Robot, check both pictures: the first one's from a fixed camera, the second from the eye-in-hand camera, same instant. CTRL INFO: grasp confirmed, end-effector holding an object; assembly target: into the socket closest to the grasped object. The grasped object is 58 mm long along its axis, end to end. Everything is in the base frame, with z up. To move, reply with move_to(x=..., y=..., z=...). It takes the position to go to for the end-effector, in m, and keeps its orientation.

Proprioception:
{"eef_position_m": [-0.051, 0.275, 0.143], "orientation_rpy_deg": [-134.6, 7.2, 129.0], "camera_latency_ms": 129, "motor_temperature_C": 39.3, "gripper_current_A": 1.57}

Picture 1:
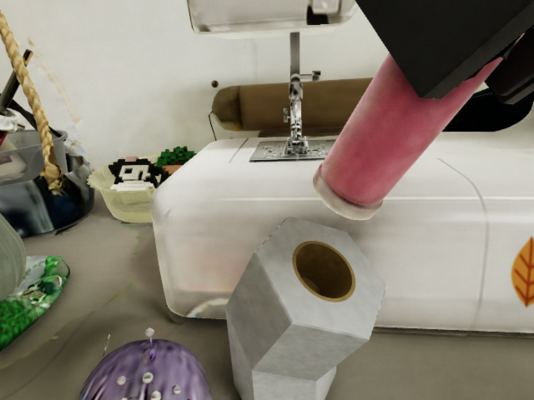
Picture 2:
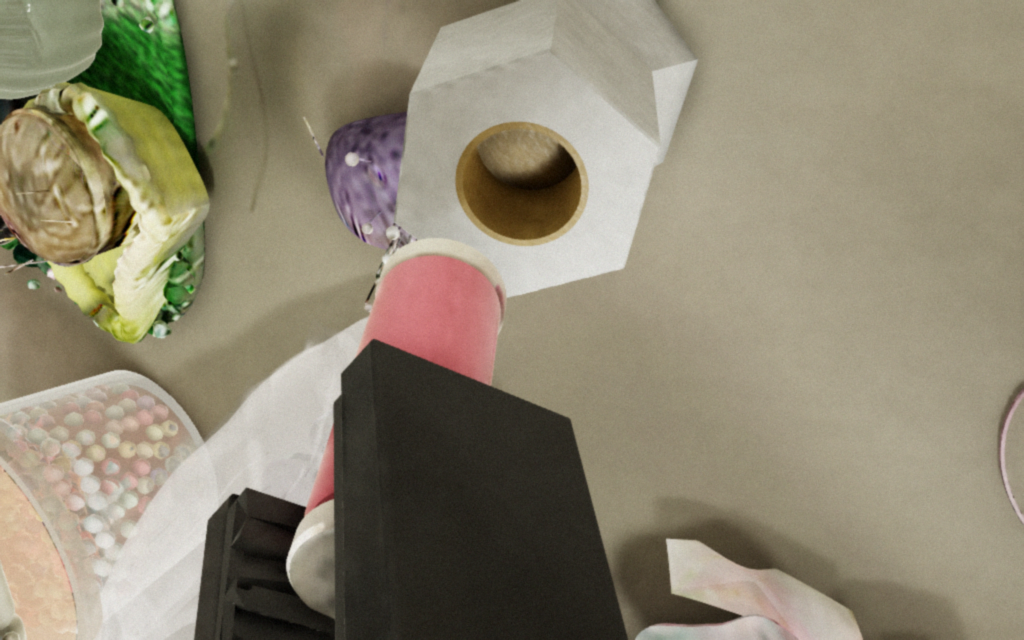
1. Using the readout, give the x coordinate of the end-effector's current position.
-0.051 m
